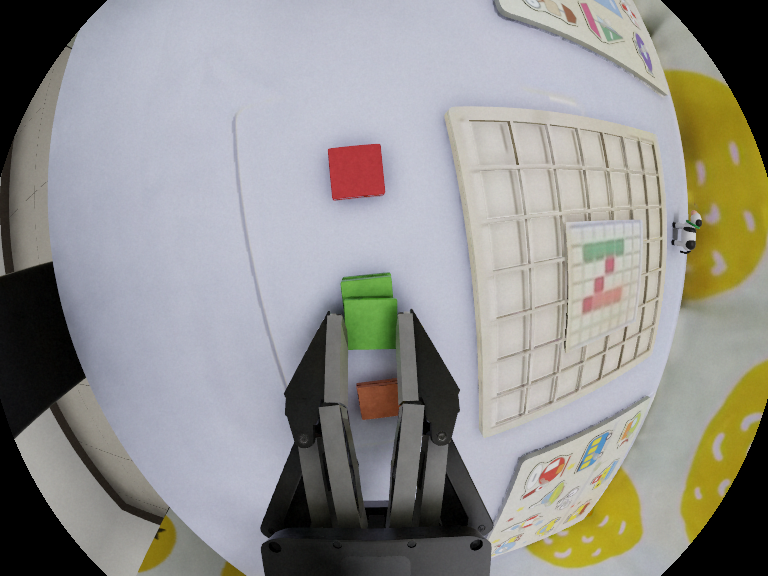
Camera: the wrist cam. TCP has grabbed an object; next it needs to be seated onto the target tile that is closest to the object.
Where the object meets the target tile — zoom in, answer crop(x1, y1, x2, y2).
crop(300, 260, 440, 400)
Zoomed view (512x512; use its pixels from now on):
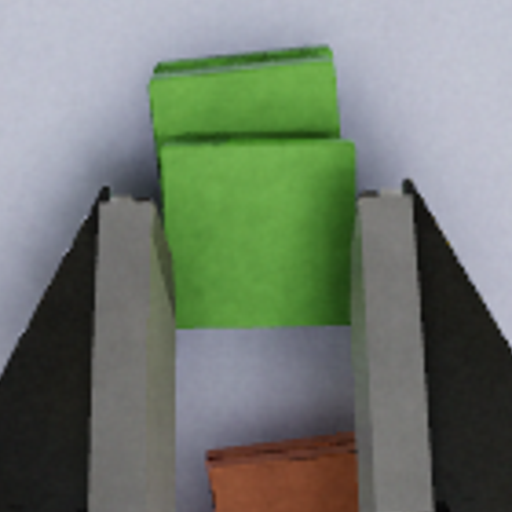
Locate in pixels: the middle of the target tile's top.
[250, 160]
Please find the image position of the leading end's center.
[260, 232]
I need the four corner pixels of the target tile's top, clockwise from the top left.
[145, 79], [335, 59], [349, 236], [168, 257]
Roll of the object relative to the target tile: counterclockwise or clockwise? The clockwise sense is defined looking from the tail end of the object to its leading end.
Clockwise
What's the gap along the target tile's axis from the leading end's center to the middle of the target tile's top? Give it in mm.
5.5 mm
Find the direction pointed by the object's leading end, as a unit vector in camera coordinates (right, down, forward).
[-0.03, -0.16, 0.99]
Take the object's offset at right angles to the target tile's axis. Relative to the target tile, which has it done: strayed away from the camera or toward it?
away
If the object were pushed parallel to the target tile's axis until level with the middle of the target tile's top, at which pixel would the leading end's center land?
[258, 218]
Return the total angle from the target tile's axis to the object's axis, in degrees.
7°
